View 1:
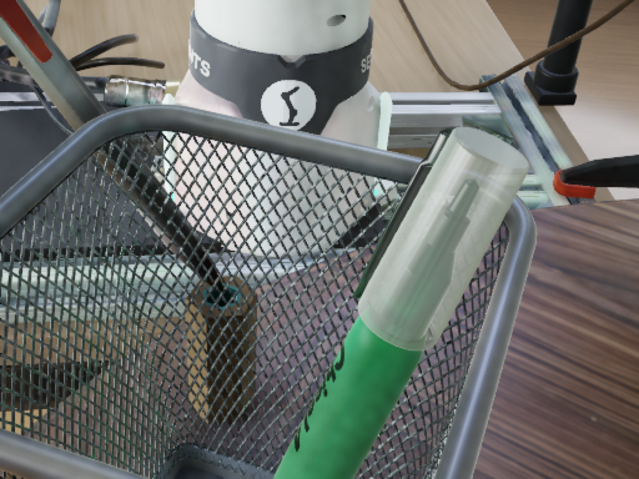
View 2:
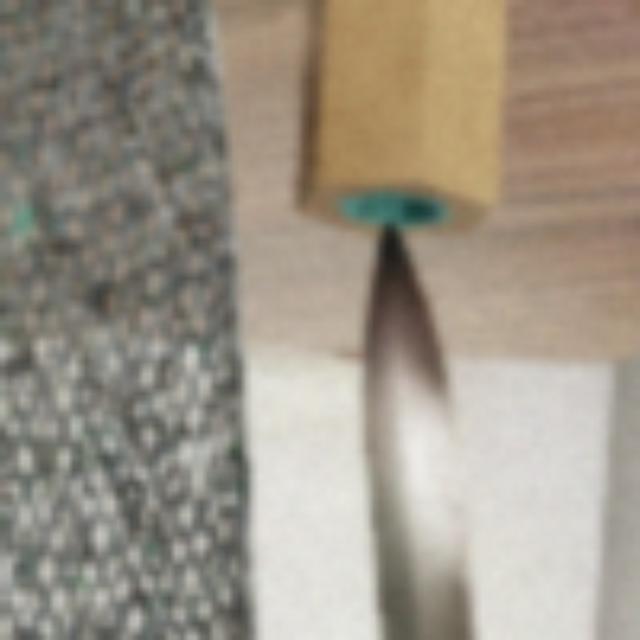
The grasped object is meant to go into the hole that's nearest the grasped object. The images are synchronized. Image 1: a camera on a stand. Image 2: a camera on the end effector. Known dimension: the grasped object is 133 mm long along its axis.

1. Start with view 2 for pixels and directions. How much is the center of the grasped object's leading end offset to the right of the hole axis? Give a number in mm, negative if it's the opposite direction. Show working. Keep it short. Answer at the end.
Leading end at x=389, y=227, hole at x=394, y=210
Gap along the axis ≈ 1.7 mm
Pushed straight in, it lands at x=390, y=210
Its miss has a component of 4.1 px to the left
Scale that way ≈ 10.33 px/mm
Offset = 4.1 / 10.33 = 0.4 mm
Answer: -0.4
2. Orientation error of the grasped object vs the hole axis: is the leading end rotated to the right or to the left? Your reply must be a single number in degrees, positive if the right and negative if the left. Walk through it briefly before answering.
Leading end at x=389, y=227
30 mm back along its center line: x=413, y=460
If it were straight, that would be at x=372, y=526
The difference has a component of 35.9 px to the right
At about 10.84 px/mm, that's 35.9 / 10.84 = 3.3 mm
Its back end leans asin(3.3 / 30) = 6° that way, so its leading end points to the left
Answer: -6
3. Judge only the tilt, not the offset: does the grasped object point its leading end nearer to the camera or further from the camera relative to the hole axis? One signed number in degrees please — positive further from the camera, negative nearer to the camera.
28
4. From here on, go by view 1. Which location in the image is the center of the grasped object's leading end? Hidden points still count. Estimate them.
x=222, y=292
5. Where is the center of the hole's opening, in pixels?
x=221, y=295
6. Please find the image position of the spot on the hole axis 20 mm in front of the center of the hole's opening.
x=221, y=239
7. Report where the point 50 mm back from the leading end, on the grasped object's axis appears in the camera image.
x=124, y=163
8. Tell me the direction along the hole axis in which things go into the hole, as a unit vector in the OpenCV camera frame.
[-0.06, 0.80, 0.60]
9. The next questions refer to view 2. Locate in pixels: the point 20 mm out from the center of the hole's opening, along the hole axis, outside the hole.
x=383, y=407
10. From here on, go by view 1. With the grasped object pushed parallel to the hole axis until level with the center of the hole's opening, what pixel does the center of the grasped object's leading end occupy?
x=222, y=296
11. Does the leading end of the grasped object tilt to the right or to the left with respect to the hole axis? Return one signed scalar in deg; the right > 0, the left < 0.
29
